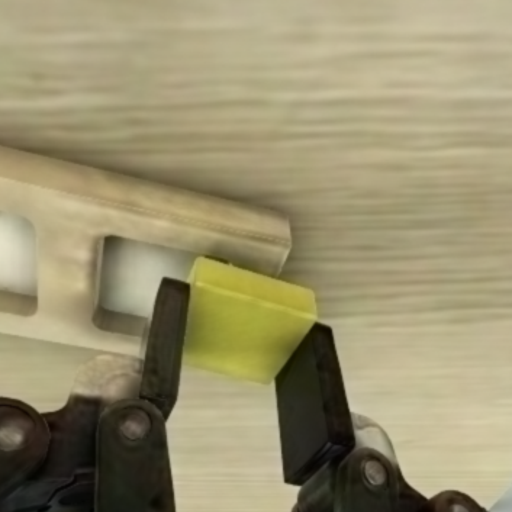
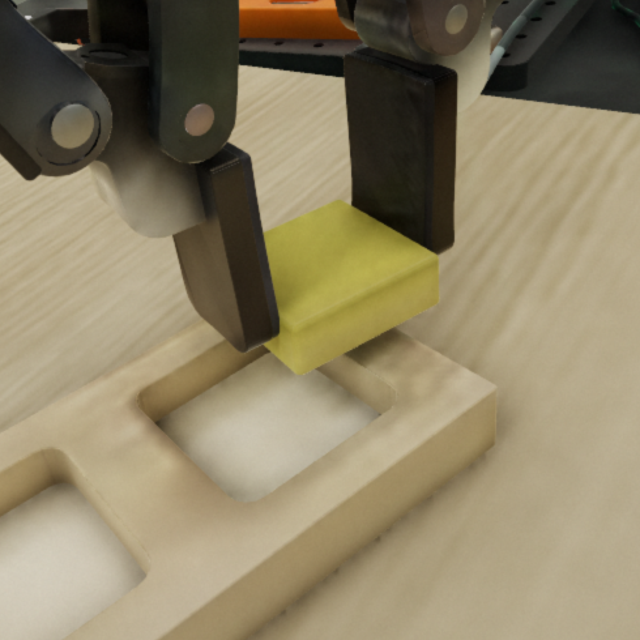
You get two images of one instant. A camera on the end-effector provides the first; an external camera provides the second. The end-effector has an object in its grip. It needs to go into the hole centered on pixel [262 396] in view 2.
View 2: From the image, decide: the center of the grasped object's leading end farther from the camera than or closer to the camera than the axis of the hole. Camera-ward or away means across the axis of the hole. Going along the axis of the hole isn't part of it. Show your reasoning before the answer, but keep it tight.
View 2: leading end at x=323, y=303, hole at x=262, y=396
View 1: leading end at x=236, y=311, hole at x=159, y=297
Let g be the gap along the axis, d the offset away from view 2's camera, and s the offset to the right in view 2
s ≈ 13.5 mm
In view 2 it looks 15.1 mm out along the axis: 0.74 g + 0.67 d - 0.04 s = 15.1
In view 1 it looks 0.0 mm out along the axis: 0.68 g - 0.58 d + 0.44 s = 0.0
Solving: g = 5.8 mm, d = 17.0 mm
So: farther

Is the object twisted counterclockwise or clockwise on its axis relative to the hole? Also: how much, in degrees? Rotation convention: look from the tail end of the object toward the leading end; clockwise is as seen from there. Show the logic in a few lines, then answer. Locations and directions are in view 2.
Across its leading end, its midline runs from x=253, y=338 to x=389, y=270
Matched to the hole, that would run from x=258, y=342 to x=383, y=267
So it's rolled about 6° clockwise
So: clockwise, 6°
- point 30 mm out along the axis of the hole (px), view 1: x=144, y=383
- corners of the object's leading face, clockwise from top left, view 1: x=197, y=253, x=314, y=288, x=267, y=357, x=165, y=331
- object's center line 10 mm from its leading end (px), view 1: x=236, y=338
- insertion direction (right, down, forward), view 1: [0.01, -0.72, 0.70]
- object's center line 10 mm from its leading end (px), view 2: x=319, y=259
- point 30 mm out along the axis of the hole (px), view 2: x=237, y=255
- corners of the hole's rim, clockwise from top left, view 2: x=126, y=396, x=275, y=309, x=408, y=395, x=243, y=510
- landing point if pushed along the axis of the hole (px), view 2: x=326, y=327
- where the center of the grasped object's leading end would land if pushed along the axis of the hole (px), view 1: x=236, y=296
